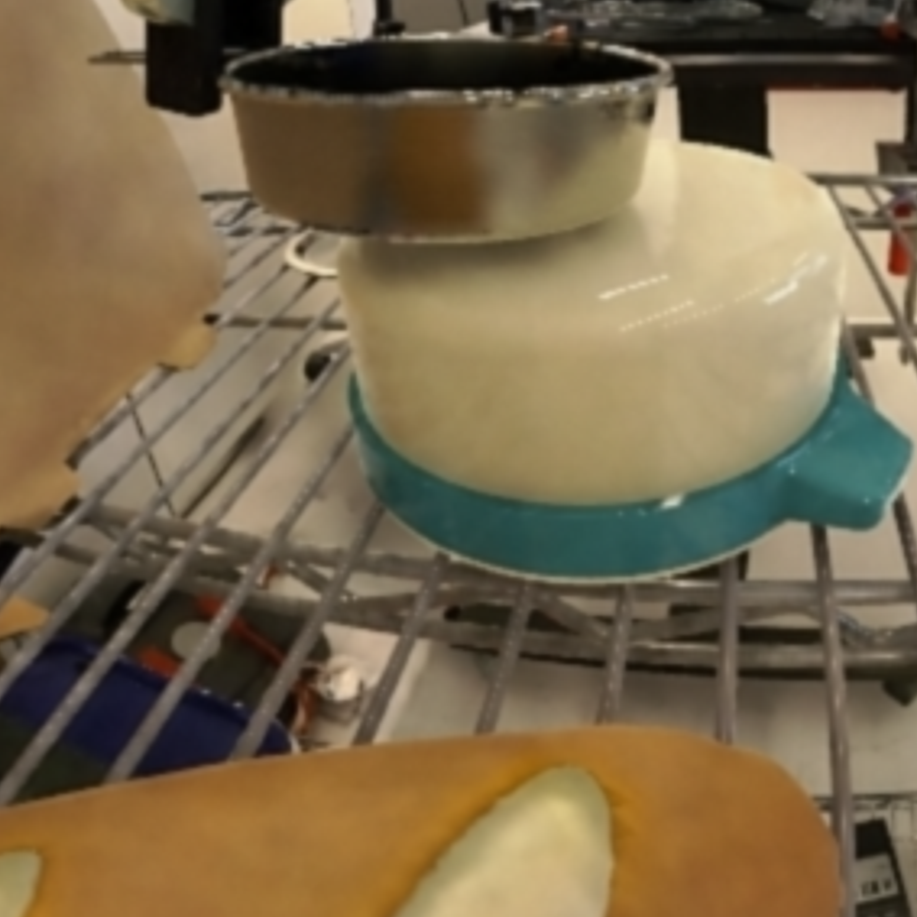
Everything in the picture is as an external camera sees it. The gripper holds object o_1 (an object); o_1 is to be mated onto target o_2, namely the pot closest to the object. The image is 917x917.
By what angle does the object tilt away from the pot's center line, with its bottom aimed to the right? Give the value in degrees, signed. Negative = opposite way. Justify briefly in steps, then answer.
Bottom at (444, 178)
20 mm back along its center line: (444, 91)
If it were straight, that would be at (433, 92)
The difference has a component of 10.6 px to the right
At about 4.55 px/mm, that's 10.6 / 4.55 = 2.3 mm
Its upper end leans asin(2.3 / 20) = 7° that way, so its bottom points to the left
So: -7
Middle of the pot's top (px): (588, 194)
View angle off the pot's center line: 72°
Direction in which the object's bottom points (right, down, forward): [0.00, 0.92, 0.39]
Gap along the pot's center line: 7.4 mm
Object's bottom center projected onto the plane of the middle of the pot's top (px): (448, 209)
